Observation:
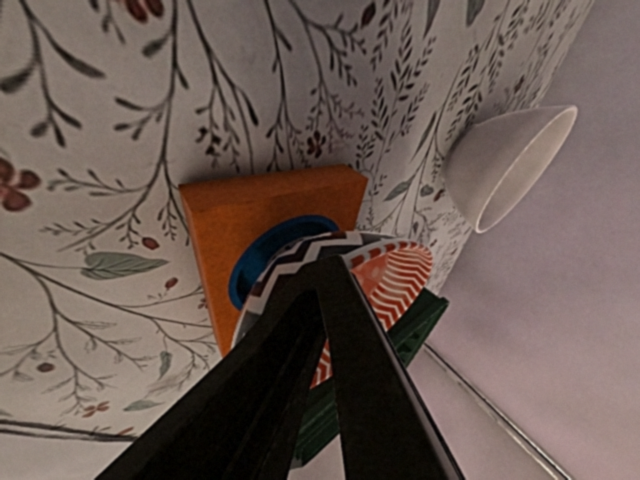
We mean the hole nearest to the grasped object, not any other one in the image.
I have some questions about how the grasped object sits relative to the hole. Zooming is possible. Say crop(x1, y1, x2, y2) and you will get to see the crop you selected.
crop(180, 160, 360, 340)
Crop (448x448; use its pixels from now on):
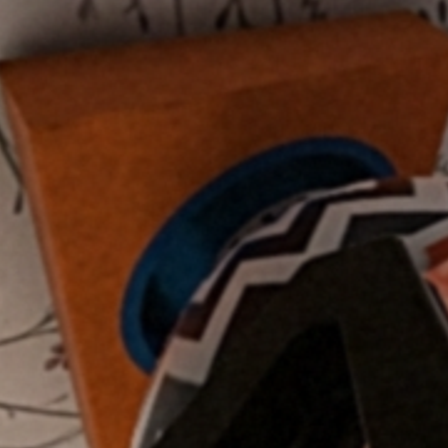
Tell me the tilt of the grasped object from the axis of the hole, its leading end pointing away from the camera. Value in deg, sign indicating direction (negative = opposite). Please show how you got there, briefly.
Leading end at [293, 263]
10 mm back along its center line: [312, 291]
If it were straight, that would be at [314, 289]
The difference has a component of 0.1 px away from the camera
At about 2.13 px/mm, that's 0.1 / 2.13 = 0.0 mm
Its back end leans asin(0.0 / 10) = 0° that way
Final answer: 0
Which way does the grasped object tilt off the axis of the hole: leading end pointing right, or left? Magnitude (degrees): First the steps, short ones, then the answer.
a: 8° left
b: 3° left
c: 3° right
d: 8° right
Leading end at [293, 263]
10 mm back along its center line: [312, 291]
If it were straight, that would be at [314, 289]
The difference has a component of 2.4 px left
At about 4.06 px/mm, that's 2.4 / 4.06 = 0.6 mm
Its back end leans asin(0.6 / 10) = 3° that way, so its leading end points right
Final answer: c
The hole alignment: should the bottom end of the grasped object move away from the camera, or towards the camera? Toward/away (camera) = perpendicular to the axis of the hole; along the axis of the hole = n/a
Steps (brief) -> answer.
Leading end at [293, 263], hole at [279, 272]
Gap along the axis ≈ 3.4 mm
Pushed straight in, it lands at [286, 255]
Its miss has a component of 8.5 px towards the camera
Scale that way ≈ 2.21 px/mm
Offset = 8.5 / 2.21 = 3.8 mm
Final answer: away
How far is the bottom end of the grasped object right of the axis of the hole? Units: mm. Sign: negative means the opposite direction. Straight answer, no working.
4.2
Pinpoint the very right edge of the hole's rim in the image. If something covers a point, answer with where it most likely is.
[386, 186]
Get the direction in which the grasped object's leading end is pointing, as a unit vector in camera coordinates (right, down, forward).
[-0.53, -0.61, 0.59]
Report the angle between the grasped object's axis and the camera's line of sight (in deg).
55°
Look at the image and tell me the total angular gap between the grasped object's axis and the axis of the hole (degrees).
3°
